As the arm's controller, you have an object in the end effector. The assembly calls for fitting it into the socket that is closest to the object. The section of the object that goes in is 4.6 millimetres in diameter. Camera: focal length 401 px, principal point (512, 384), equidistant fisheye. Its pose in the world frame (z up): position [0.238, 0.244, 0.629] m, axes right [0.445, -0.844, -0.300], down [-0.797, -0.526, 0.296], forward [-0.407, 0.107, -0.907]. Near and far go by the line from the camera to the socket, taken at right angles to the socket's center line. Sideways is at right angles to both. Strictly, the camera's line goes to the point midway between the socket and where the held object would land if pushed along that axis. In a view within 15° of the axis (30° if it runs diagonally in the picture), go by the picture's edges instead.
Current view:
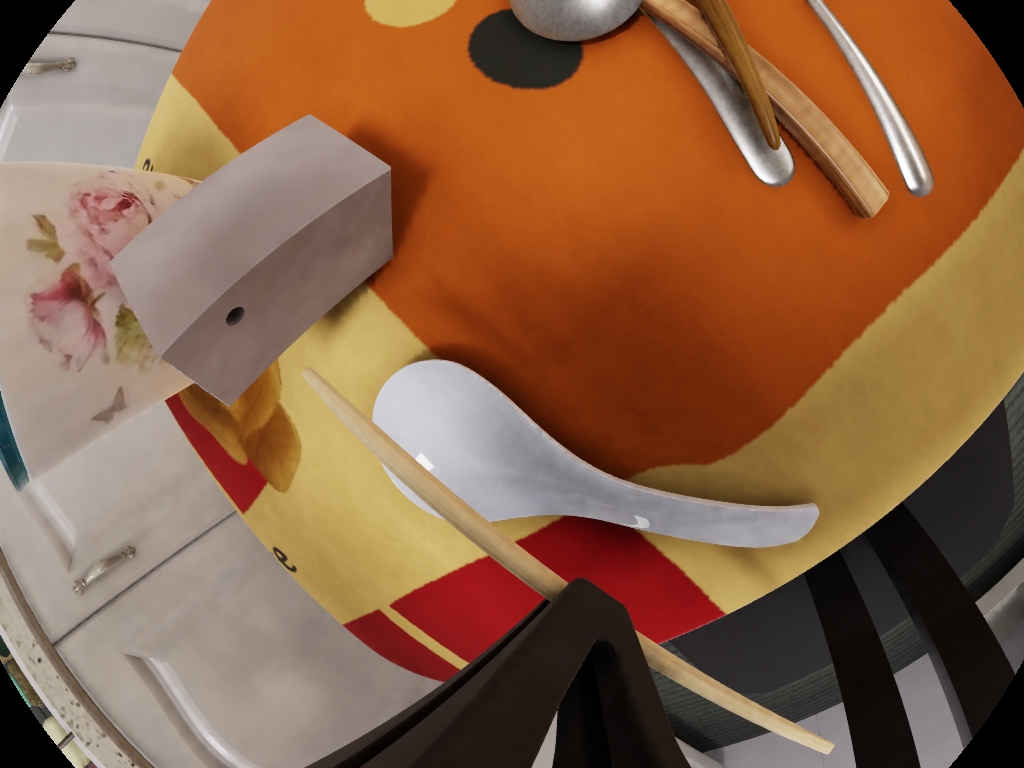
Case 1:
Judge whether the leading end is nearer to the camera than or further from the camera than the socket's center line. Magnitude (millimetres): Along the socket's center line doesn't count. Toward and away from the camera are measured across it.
further, 2.4 mm
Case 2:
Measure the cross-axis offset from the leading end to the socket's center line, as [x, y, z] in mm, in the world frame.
[-0.9, 0.1, 4.4]
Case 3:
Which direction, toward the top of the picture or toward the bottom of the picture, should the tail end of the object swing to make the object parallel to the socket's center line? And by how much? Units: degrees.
0°
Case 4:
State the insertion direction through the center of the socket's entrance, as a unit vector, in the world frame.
[0.17, 0.99, 0.00]
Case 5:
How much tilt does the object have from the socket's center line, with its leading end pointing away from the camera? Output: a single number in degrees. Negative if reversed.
0
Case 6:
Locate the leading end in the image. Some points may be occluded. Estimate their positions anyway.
(305, 370)
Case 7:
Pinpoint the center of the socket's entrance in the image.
(235, 316)
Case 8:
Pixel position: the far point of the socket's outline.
(239, 321)
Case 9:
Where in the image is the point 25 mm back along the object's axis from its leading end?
(388, 452)
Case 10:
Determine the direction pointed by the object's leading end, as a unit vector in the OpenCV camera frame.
[-0.76, -0.65, 0.04]
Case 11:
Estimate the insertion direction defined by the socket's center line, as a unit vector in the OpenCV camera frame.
[-0.76, -0.65, 0.04]
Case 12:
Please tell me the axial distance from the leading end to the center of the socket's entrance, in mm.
21.7 mm
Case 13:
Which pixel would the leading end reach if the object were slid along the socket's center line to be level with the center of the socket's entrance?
(250, 309)
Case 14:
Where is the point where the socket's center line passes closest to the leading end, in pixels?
(289, 379)
